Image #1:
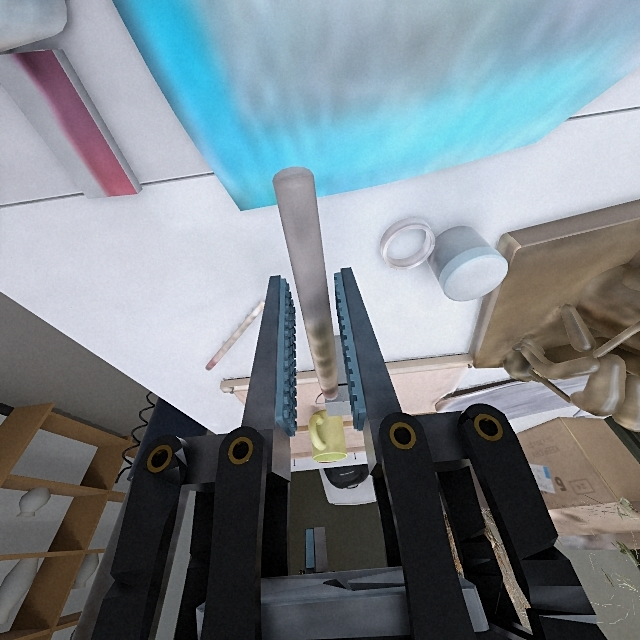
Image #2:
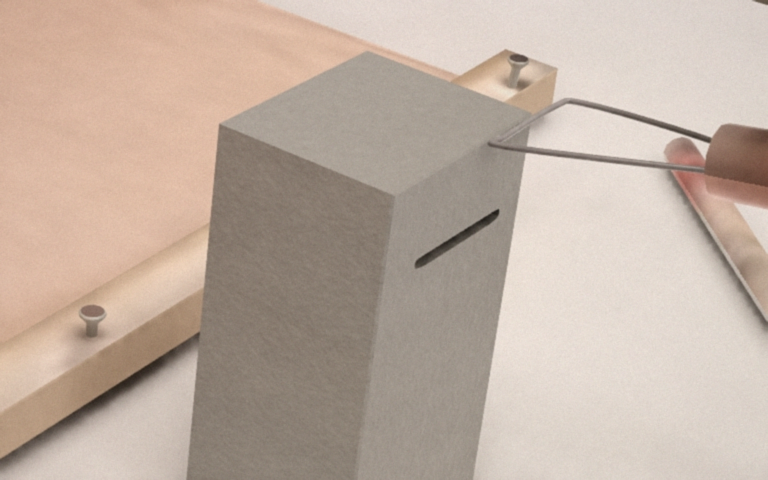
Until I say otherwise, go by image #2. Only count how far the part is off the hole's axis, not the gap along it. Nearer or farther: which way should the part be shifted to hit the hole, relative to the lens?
Nearer

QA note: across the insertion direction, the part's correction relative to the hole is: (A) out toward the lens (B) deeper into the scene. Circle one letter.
A

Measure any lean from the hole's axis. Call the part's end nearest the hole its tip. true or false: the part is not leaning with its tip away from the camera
false

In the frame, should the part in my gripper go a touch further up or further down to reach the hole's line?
down

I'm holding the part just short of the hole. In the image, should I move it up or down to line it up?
down

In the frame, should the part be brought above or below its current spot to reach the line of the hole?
Below

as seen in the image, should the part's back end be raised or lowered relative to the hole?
it should be lowered.
